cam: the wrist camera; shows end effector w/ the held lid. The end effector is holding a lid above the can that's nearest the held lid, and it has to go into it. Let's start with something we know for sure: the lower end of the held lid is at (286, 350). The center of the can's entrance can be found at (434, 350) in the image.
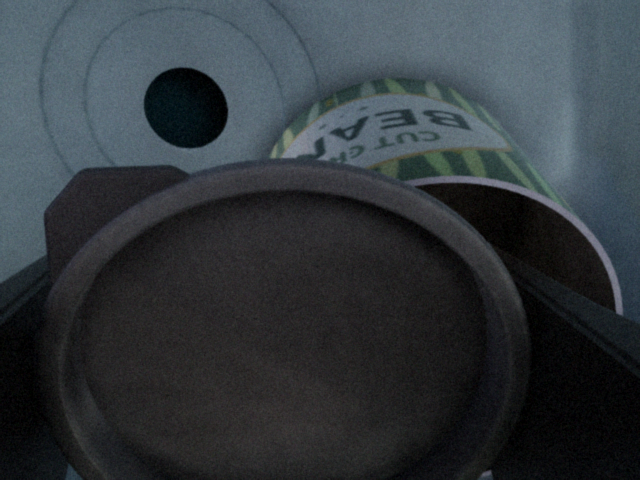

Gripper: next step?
Shift the lid 22.4 mm to the right and 12.2 mm further from the camera. Then guide it straight in.
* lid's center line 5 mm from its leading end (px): (287, 372)
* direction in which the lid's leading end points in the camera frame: [-0.05, -0.48, 0.88]
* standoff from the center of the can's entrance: 10.1 mm
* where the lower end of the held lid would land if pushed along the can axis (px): (286, 311)
